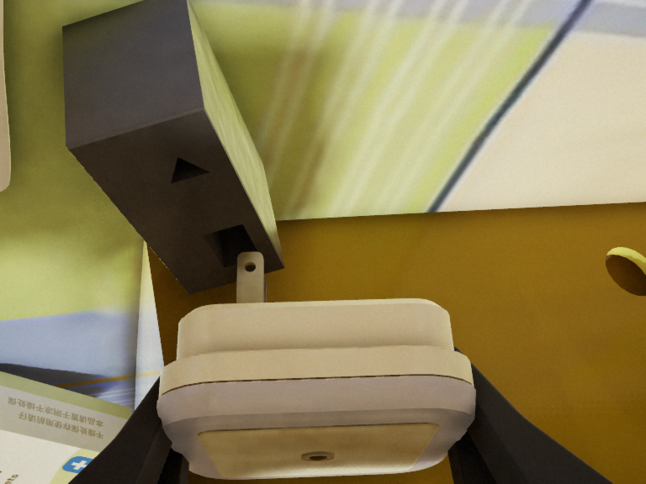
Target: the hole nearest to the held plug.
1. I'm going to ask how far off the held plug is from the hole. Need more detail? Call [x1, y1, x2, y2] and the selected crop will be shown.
[30, 80, 390, 440]
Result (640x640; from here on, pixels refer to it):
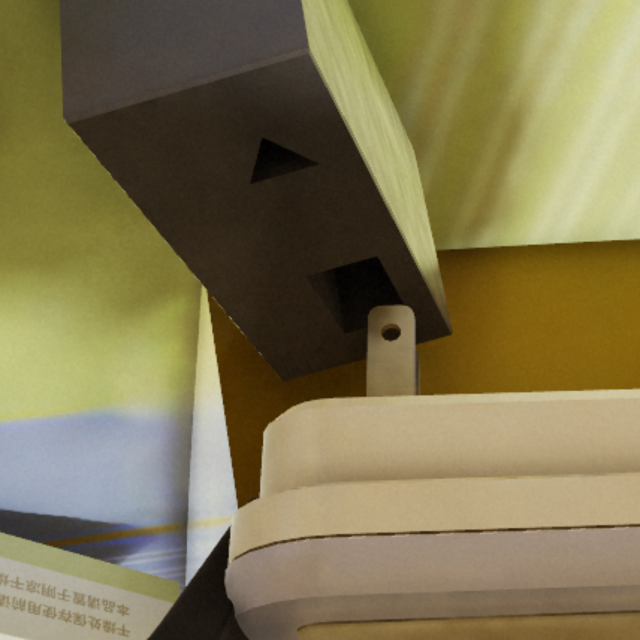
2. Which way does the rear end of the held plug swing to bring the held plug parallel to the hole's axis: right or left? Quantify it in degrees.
Right, 9.8°
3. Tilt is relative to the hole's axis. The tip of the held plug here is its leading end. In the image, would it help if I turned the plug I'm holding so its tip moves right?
No
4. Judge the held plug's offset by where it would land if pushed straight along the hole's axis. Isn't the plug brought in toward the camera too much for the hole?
No
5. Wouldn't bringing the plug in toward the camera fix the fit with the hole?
Yes
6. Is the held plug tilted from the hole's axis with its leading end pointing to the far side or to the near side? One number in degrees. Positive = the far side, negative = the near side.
-2.5
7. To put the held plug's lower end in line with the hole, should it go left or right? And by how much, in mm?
Left, 4.1 mm
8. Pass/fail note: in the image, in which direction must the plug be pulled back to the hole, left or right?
Left
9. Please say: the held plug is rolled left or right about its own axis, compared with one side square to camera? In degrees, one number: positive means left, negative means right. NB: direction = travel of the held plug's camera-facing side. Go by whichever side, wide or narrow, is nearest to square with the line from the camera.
4.3
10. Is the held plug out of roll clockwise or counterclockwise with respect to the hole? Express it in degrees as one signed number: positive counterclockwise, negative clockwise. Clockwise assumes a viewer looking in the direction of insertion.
-11.1
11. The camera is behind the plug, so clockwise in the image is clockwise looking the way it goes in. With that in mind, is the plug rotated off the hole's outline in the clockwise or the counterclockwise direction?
It's rotated off in the clockwise direction.
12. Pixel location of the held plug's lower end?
(394, 328)
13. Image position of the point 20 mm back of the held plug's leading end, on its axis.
(393, 458)
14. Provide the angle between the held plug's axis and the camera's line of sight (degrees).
63.0°
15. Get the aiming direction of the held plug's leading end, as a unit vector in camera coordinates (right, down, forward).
[-0.04, -0.88, 0.48]
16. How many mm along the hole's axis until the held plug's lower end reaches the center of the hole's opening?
4.2 mm
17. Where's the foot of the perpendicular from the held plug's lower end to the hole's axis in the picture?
(364, 321)
